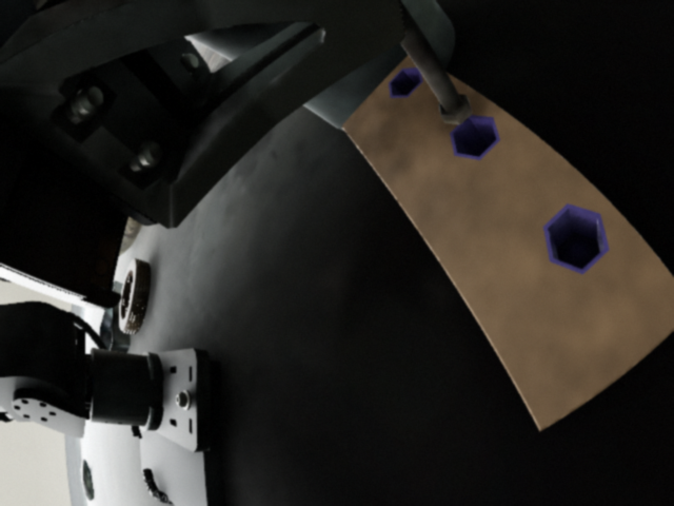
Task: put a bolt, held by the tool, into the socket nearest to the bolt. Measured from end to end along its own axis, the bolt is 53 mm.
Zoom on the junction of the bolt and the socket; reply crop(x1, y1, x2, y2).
crop(370, 0, 560, 190)
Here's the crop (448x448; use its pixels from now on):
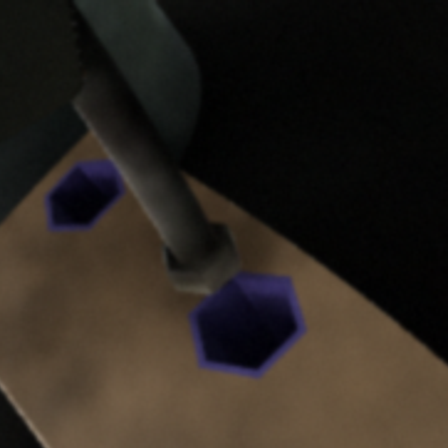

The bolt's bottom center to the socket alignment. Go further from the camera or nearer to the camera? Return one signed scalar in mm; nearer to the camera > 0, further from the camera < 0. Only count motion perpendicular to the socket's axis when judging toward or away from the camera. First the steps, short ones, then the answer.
Bottom at [208, 268], socket at [245, 321]
Gap along the axis ≈ 3.2 mm
Pushed straight in, it lands at [219, 283]
Its miss has a component of 46.5 px further from the camera
Scale that way ≈ 6.64 px/mm
Offset = 46.5 / 6.64 = 7.0 mm
Final answer: 7.0

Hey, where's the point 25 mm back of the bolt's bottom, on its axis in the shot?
[111, 109]

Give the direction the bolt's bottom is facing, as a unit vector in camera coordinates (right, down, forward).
[0.60, 0.29, 0.74]

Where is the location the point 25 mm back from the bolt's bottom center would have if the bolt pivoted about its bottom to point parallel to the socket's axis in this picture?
[88, 125]

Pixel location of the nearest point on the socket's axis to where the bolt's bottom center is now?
[234, 306]
